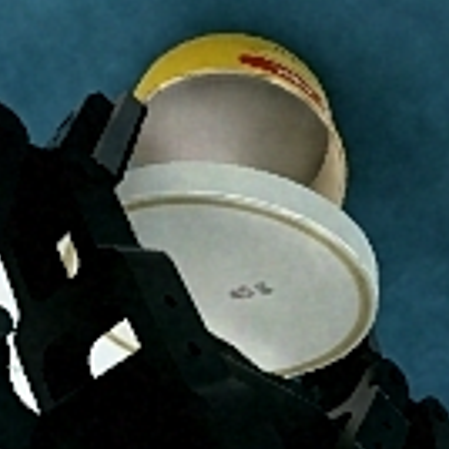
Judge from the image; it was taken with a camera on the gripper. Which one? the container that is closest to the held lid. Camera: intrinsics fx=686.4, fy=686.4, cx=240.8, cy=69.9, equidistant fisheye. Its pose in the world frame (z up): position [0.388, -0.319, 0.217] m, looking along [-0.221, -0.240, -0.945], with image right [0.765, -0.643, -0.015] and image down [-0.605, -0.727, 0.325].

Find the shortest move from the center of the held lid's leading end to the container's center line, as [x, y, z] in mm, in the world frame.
[1.1, 0.9, 0.0]
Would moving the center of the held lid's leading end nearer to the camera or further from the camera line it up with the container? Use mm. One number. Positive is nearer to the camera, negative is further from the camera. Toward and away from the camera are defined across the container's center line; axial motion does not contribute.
1.4
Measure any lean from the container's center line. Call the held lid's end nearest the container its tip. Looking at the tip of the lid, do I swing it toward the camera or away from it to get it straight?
Away
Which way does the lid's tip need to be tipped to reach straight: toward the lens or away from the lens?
Away from the lens, by 17°.
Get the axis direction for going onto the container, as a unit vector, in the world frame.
[0.00, 0.00, -1.00]
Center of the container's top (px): (225, 182)
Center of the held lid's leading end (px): (218, 274)
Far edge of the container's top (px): (218, 280)
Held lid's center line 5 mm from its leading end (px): (215, 291)
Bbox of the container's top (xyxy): [106, 67, 347, 279]
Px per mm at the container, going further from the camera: 3.0
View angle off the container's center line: 28°
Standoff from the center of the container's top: 44.6 mm
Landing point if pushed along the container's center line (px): (225, 186)
